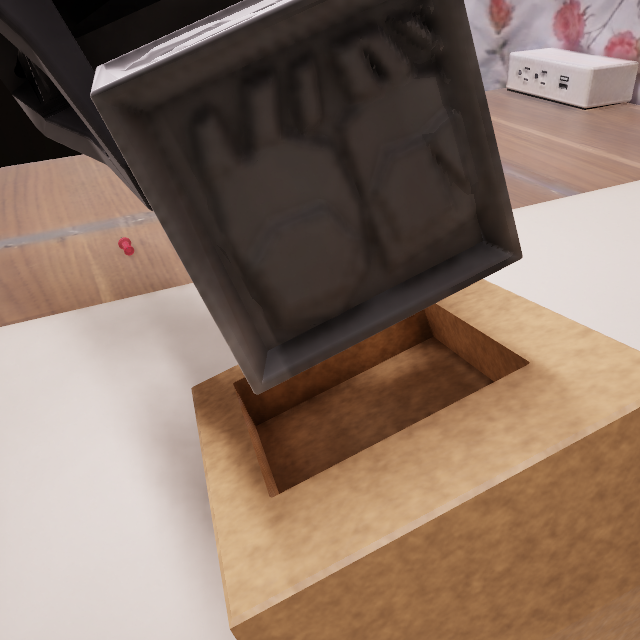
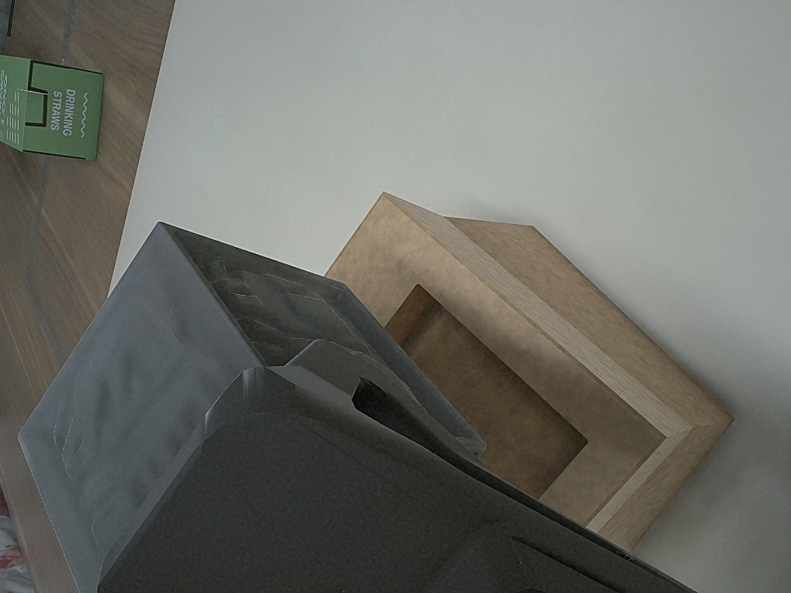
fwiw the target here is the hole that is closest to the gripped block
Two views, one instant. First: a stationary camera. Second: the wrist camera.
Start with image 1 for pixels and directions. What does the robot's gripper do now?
Swing the gripped block's tail end 8° away from the camera, pivoting on its leading end. Shift the gripped block 5.7 mm left and 6.1 mm away from the camera. Then guide it straight in.
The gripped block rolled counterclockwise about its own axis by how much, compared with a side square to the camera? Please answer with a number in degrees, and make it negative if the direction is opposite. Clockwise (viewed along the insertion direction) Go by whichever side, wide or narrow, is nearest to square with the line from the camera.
+10
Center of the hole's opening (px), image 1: [358, 374]
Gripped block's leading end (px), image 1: [343, 273]
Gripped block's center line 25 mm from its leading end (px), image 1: [299, 165]
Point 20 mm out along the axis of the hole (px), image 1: [326, 301]
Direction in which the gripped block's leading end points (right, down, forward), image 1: [0.35, 0.79, 0.50]
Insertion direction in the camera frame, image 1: [0.38, 0.85, 0.37]
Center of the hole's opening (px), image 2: [426, 444]
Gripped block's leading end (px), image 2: [339, 446]
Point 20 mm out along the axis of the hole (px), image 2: [385, 450]
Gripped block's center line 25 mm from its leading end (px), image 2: [259, 441]
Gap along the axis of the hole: 26.6 mm
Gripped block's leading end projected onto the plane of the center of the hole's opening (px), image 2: [397, 438]
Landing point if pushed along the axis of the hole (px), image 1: [385, 376]
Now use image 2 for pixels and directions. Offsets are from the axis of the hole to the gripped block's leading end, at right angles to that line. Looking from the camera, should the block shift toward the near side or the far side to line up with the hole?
Near side
